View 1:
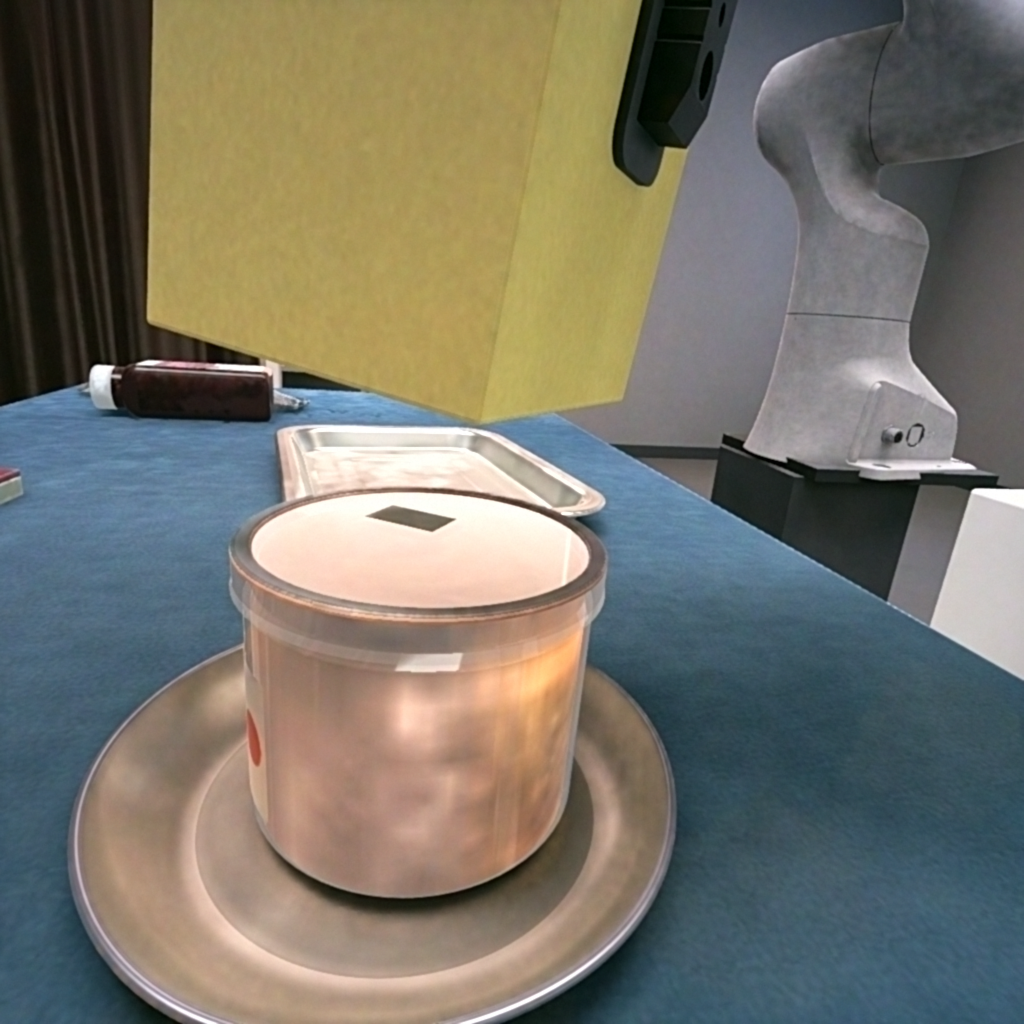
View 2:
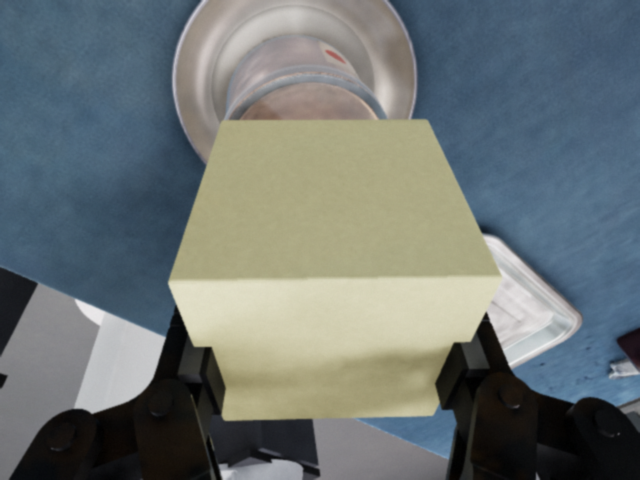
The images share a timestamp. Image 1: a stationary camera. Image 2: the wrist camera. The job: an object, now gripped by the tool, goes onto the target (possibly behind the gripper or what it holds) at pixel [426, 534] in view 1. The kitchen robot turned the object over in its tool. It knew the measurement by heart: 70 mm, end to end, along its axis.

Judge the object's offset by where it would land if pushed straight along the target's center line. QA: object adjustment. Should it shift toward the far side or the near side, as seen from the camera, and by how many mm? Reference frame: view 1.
Far side, 3 mm
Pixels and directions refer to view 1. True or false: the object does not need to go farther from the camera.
False
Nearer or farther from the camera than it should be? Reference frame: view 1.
nearer
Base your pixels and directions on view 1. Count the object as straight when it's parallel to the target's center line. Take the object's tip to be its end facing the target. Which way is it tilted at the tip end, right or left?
left
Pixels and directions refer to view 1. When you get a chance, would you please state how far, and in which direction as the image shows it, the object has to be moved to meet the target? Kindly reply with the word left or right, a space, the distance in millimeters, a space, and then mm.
right 4 mm
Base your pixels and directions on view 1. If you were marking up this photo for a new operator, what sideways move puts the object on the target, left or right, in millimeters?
Right, 4 mm
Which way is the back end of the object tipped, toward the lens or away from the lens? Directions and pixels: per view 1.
Toward the lens
